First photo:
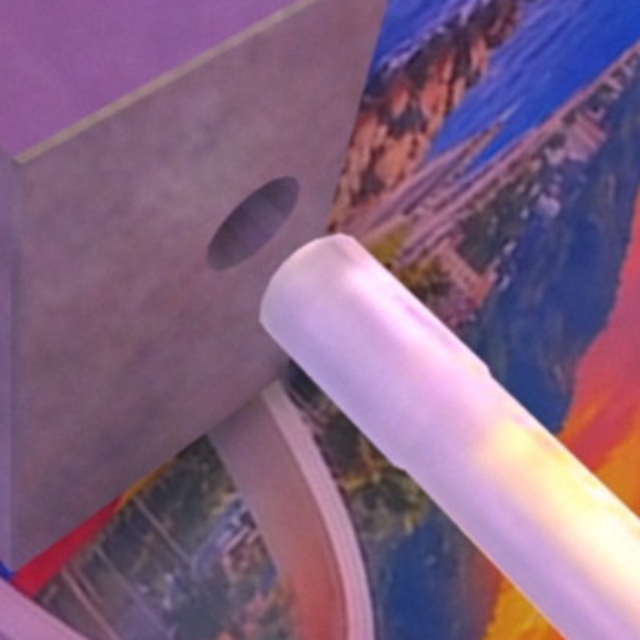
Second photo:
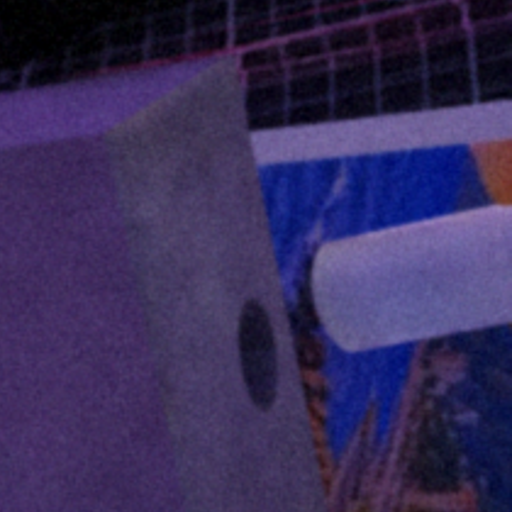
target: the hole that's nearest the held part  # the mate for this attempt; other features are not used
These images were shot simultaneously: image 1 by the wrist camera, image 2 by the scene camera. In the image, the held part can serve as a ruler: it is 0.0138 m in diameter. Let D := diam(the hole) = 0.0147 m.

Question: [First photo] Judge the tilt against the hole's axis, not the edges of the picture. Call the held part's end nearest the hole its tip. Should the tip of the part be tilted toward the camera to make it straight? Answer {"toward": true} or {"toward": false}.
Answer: {"toward": true}
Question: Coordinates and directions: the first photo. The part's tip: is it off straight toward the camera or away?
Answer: Away, by 8°.
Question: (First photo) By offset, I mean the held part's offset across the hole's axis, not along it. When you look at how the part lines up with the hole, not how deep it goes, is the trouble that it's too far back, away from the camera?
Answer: No
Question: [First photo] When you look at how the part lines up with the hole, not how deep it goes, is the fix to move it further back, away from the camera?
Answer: Yes
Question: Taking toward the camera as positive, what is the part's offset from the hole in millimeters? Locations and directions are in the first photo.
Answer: 9.0 mm
